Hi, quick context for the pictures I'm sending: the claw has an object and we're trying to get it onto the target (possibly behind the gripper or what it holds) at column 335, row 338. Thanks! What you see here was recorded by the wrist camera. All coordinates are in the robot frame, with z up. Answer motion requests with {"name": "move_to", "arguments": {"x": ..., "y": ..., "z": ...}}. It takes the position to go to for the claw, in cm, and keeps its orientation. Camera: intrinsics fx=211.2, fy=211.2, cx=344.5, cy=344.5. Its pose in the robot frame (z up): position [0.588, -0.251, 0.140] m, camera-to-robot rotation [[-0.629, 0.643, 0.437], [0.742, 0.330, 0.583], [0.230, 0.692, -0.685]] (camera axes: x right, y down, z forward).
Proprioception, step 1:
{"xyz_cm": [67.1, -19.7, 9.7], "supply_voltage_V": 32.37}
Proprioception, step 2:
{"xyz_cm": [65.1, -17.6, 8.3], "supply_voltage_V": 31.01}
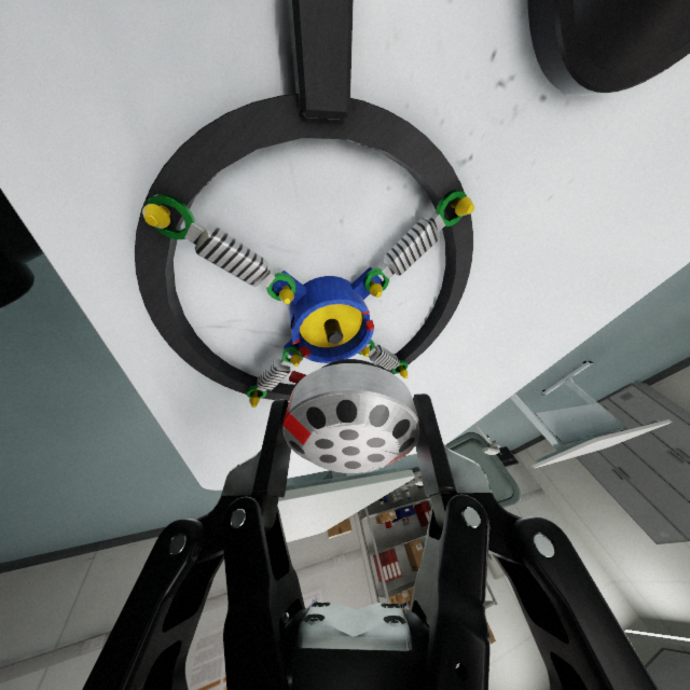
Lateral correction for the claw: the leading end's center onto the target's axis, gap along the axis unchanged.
{"name": "move_to", "arguments": {"x": 65.1, "y": -17.6, "z": 8.3}}

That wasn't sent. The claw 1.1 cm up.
{"name": "move_to", "arguments": {"x": 65.1, "y": -17.6, "z": 9.4}}
